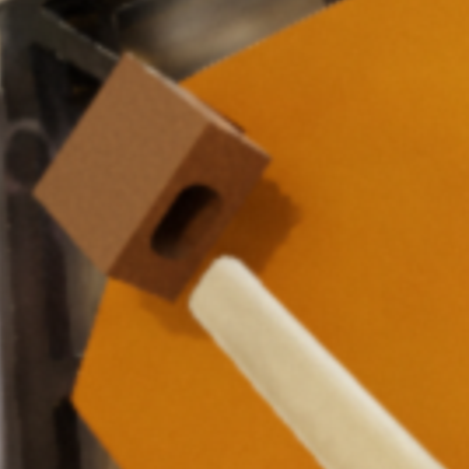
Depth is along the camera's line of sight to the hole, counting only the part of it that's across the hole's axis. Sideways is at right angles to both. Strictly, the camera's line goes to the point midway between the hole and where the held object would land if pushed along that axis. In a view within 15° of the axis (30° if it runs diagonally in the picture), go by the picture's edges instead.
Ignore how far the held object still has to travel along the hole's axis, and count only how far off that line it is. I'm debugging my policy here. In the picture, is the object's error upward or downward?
Downward

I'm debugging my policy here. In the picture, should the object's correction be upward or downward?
Upward

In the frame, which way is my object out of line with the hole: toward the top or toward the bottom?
bottom
